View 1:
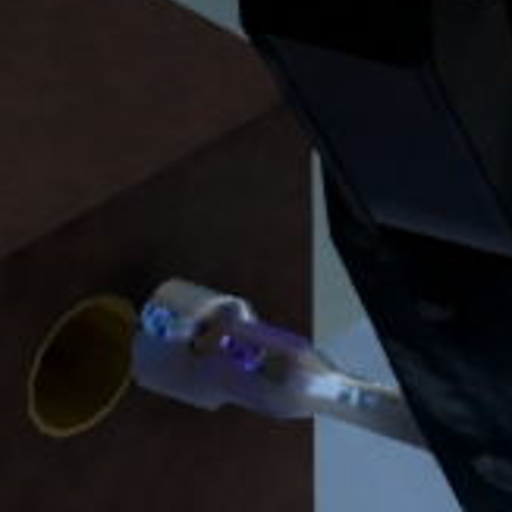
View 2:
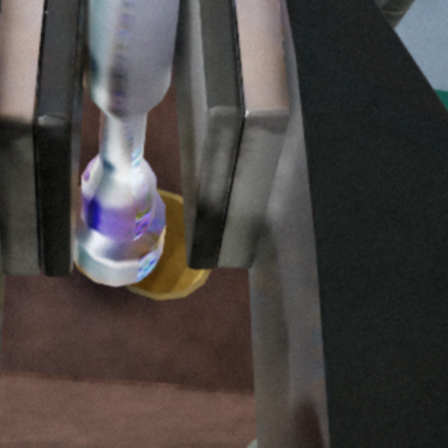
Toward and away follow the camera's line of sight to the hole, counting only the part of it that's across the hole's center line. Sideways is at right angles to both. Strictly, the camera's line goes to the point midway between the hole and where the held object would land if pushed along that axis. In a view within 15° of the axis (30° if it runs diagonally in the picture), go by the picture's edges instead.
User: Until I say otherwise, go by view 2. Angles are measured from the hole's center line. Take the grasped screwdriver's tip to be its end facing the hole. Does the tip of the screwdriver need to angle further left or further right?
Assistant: Further left

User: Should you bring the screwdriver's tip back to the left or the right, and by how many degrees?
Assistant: The left, 10°

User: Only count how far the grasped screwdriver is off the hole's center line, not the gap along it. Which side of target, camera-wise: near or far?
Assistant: Near.

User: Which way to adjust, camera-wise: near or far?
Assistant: Far.

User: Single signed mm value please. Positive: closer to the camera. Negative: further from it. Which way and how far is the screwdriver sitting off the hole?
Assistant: 5

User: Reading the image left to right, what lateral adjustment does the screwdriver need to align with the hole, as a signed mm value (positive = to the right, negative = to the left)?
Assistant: +4 mm

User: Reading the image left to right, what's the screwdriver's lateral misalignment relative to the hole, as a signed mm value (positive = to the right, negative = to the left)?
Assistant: -4 mm

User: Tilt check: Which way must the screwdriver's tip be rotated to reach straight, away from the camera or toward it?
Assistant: The tip must be rotated 8° toward the camera.

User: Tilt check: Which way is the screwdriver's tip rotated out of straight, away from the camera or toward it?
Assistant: The tip is rotated 8° away from the camera.

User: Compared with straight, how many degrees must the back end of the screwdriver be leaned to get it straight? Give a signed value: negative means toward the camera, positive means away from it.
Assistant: +8°
